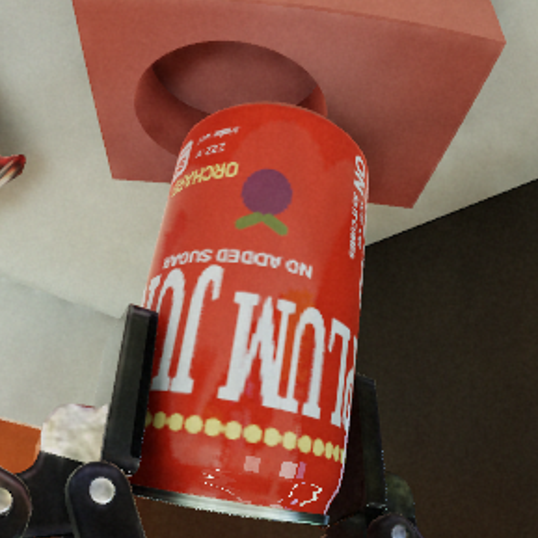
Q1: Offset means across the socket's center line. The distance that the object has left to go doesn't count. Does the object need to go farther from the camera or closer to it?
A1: Closer to the camera, by 9 mm.

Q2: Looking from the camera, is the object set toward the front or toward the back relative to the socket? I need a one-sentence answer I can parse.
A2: It is set toward the back.

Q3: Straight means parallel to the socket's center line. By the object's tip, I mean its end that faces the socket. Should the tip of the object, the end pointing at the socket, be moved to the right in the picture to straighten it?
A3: No

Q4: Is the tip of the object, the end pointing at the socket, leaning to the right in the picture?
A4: Yes

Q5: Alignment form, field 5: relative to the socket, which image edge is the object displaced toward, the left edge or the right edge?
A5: Right edge

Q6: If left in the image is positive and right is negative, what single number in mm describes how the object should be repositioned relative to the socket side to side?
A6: +15 mm

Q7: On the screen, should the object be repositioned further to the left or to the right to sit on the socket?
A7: It should be repositioned further to the left.
